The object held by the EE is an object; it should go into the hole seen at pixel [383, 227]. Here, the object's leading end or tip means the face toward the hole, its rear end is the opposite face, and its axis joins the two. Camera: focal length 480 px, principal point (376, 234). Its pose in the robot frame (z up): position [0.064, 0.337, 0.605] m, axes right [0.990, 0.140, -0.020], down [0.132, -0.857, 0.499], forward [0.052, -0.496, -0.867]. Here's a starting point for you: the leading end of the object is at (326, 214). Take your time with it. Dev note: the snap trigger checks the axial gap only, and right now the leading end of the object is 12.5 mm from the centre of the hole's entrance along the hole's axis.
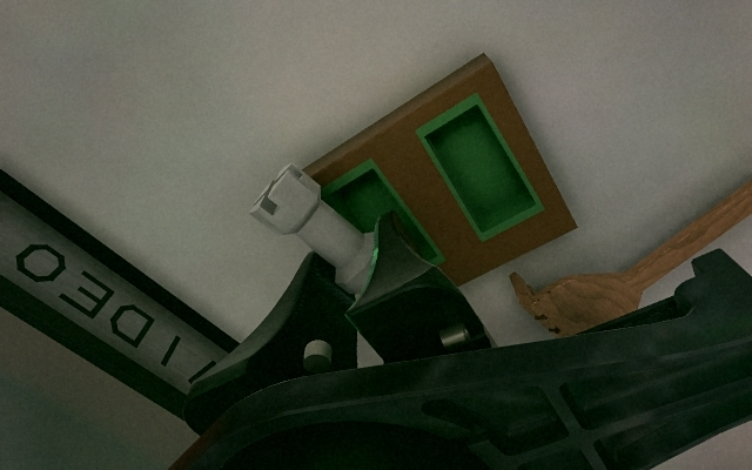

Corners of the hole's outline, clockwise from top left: (324, 197), (375, 166), (438, 256), (389, 281)
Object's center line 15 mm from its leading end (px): (322, 236)
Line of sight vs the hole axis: 29°
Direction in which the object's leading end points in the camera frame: [0.01, -0.51, 0.86]
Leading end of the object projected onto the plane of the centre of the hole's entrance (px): (330, 199)

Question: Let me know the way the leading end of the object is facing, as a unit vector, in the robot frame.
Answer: [-0.01, 0.01, -1.00]

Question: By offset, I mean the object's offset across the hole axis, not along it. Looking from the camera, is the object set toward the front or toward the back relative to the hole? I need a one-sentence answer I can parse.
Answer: It is set toward the front.

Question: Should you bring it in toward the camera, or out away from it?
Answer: Out away from it

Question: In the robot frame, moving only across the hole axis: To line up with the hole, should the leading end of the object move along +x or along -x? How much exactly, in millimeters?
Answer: 22 mm +x

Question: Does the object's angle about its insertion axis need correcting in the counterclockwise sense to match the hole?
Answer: No.

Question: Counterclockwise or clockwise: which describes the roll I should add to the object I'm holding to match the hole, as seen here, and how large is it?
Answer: Clockwise, 13°.

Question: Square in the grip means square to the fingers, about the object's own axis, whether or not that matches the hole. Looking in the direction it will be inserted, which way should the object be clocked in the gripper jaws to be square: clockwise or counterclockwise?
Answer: Clockwise

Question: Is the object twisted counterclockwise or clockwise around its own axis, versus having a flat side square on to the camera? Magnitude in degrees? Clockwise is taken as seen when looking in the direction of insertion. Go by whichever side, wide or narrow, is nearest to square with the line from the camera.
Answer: 30° clockwise

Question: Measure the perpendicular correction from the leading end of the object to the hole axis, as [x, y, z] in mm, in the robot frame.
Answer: [21.7, -9.1, 0.0]
